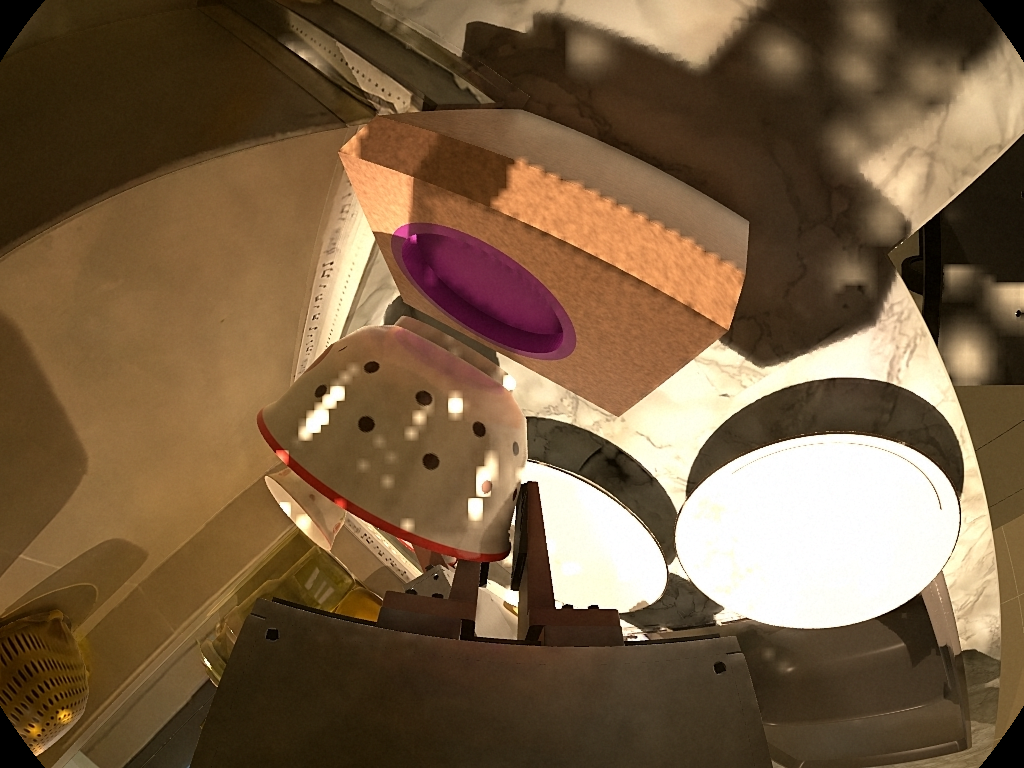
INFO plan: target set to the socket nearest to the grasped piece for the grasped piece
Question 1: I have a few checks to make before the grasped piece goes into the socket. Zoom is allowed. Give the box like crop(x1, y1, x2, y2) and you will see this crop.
crop(300, 150, 660, 510)
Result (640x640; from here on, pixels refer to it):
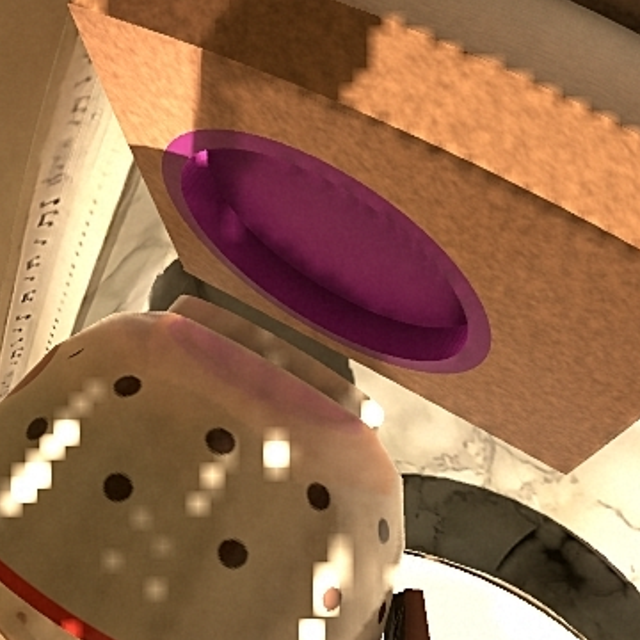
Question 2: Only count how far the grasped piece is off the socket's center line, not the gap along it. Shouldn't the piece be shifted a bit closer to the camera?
Yes
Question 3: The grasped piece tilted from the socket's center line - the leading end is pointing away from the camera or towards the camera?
Towards
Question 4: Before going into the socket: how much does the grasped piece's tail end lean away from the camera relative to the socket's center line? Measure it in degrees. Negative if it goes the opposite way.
+8
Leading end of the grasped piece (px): (281, 357)
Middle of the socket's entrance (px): (317, 265)
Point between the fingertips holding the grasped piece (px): (365, 626)
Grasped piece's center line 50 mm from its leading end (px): (173, 548)
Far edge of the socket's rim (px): (291, 309)
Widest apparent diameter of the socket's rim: 334 px
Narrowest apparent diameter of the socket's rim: 130 px
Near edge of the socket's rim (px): (359, 198)
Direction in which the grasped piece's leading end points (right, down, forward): [0.49, -0.87, 0.11]
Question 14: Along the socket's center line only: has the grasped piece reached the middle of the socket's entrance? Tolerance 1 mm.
No
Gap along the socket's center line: 21 mm
